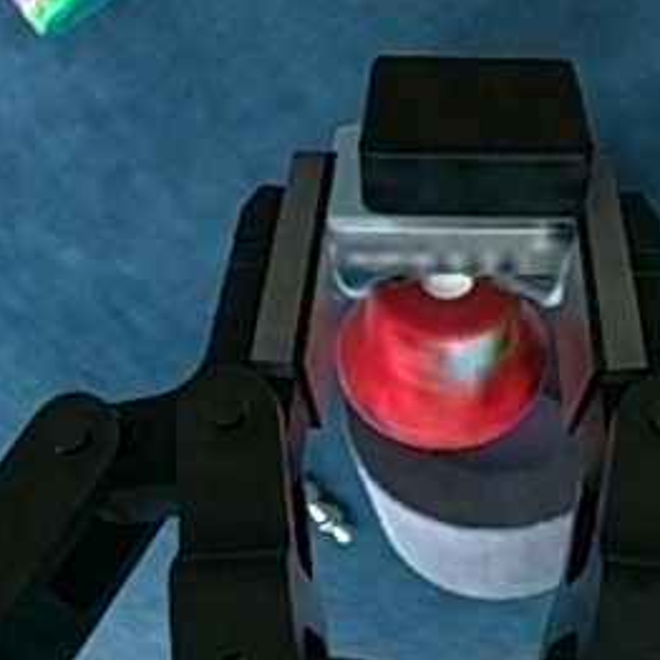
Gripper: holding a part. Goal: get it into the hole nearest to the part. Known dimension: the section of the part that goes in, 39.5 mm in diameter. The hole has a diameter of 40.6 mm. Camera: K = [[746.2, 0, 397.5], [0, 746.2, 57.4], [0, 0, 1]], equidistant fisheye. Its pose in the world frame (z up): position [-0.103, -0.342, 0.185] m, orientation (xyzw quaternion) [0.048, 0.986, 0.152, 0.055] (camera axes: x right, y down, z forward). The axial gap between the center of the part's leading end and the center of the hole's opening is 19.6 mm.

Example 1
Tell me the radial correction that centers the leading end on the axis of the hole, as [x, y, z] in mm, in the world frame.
[-10.1, -1.3, -4.8]

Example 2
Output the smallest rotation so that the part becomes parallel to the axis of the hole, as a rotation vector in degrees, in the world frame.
[0, 2, 7]

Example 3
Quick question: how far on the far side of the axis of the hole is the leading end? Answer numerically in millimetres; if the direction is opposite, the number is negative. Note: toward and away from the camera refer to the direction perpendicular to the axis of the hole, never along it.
-4.0

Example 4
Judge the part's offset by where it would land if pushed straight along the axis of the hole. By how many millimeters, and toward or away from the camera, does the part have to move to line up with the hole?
4.0 mm away from the camera.

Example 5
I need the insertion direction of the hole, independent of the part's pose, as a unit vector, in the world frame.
[0.00, 0.96, -0.27]

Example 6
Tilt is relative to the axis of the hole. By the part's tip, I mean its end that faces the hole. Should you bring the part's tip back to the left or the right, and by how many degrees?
The right, 7°

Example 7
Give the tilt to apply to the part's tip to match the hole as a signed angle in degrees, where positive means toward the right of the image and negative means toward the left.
+7°

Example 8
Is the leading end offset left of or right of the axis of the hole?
Left

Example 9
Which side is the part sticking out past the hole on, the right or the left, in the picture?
left

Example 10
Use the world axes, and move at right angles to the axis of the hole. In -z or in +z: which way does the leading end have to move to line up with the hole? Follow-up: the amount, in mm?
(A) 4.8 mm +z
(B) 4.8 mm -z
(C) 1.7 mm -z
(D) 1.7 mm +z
B
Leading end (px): [442, 363]
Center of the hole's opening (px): [497, 390]
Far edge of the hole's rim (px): [486, 317]
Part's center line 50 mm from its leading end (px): [451, 175]
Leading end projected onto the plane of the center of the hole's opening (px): [450, 411]
